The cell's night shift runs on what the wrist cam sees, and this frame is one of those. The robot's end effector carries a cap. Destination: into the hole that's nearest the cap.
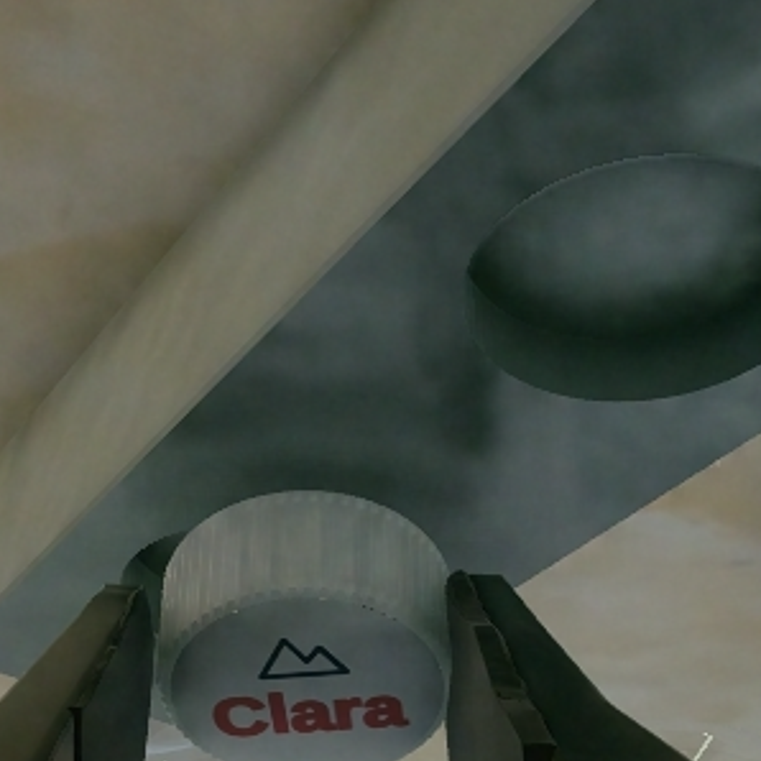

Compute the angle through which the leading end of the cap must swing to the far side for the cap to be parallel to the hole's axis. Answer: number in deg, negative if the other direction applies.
-14
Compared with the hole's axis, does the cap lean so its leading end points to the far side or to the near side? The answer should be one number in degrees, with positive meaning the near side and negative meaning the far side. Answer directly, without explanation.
-14
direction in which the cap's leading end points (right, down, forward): [0.02, -0.62, 0.78]
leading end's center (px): [307, 597]
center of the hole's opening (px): [253, 596]
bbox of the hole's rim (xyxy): [120, 523, 386, 658]
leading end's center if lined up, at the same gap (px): [249, 653]
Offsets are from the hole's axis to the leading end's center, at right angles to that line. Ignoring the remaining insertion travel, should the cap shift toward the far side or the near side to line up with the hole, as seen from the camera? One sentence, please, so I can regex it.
It should shift toward the far side.
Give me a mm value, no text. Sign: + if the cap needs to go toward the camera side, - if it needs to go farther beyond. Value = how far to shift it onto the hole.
-13.2
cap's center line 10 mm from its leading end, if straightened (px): [304, 683]
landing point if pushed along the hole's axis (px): [308, 538]
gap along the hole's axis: 7.5 mm
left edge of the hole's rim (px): [120, 590]
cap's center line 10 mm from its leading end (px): [306, 669]
